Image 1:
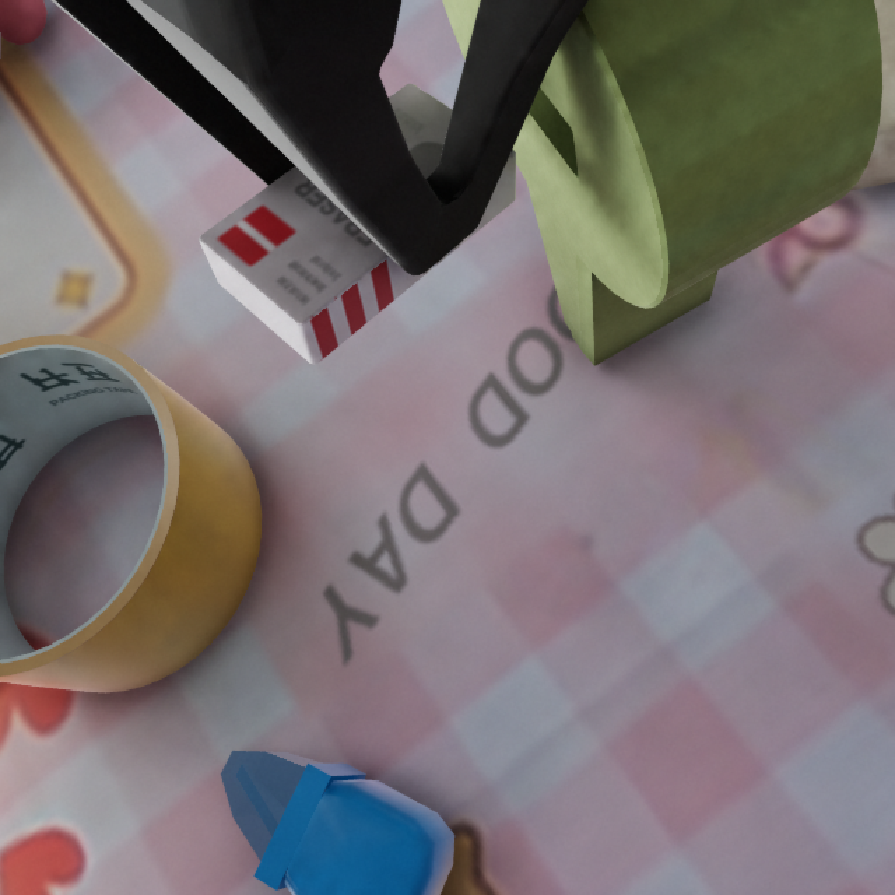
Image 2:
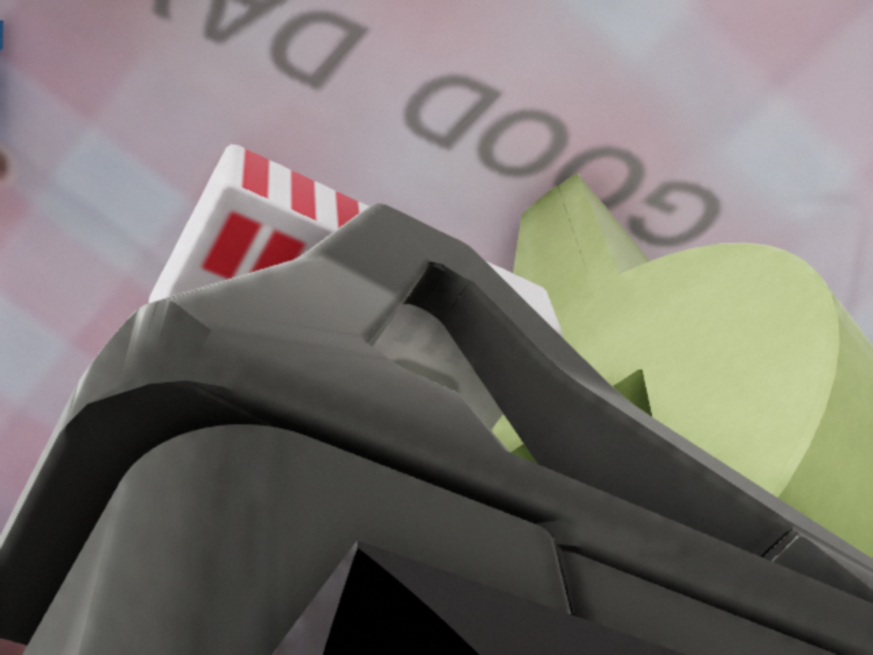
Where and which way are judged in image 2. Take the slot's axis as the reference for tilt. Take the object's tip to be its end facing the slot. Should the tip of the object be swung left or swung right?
It should be swung left.
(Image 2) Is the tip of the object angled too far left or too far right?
Too far right
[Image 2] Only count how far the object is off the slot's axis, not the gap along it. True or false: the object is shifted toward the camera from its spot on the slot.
True
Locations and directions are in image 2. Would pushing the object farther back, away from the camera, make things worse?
No
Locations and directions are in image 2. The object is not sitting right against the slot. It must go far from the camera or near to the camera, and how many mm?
Far from the camera, by 0.7 mm.
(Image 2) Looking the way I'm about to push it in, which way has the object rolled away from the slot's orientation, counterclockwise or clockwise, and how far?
Counterclockwise, 2°.
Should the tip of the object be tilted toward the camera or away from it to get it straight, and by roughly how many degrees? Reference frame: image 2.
Toward the camera, 5°
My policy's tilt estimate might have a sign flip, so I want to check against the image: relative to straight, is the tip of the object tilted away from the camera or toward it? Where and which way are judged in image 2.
The tip is tilted away from the camera.
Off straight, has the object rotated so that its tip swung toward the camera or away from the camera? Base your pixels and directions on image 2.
Away from the camera
